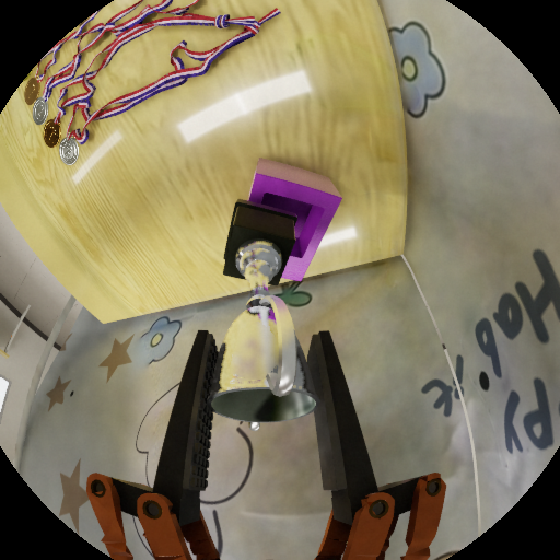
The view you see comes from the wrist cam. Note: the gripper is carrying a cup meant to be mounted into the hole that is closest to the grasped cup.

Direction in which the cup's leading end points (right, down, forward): [-0.05, -0.63, 0.78]
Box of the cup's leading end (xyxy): [224, 198, 296, 266]
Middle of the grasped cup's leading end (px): (258, 234)

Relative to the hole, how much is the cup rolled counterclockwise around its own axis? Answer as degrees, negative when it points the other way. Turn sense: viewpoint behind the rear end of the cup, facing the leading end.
-1
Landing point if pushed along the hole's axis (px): (259, 224)
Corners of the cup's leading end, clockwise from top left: (236, 198), (296, 213), (277, 266), (224, 254)
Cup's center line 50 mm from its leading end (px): (256, 271)
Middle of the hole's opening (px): (285, 228)
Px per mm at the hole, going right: 1.1

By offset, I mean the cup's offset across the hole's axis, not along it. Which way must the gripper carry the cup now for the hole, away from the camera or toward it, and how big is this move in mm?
Away from the camera, 4.9 mm.

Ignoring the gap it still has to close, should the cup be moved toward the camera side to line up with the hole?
No
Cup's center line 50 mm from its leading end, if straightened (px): (255, 278)
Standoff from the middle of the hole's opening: 16.7 mm

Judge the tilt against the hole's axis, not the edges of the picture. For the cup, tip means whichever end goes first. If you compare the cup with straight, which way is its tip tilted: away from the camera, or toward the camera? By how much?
Away from the camera, 6 degrees

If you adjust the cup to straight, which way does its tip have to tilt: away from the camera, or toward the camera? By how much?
Toward the camera, 6 degrees

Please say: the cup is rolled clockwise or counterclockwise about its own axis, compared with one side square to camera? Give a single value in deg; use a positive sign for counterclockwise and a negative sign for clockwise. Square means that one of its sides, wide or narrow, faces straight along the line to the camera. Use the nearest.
-12
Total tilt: 6 deg
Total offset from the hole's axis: 23.2 mm
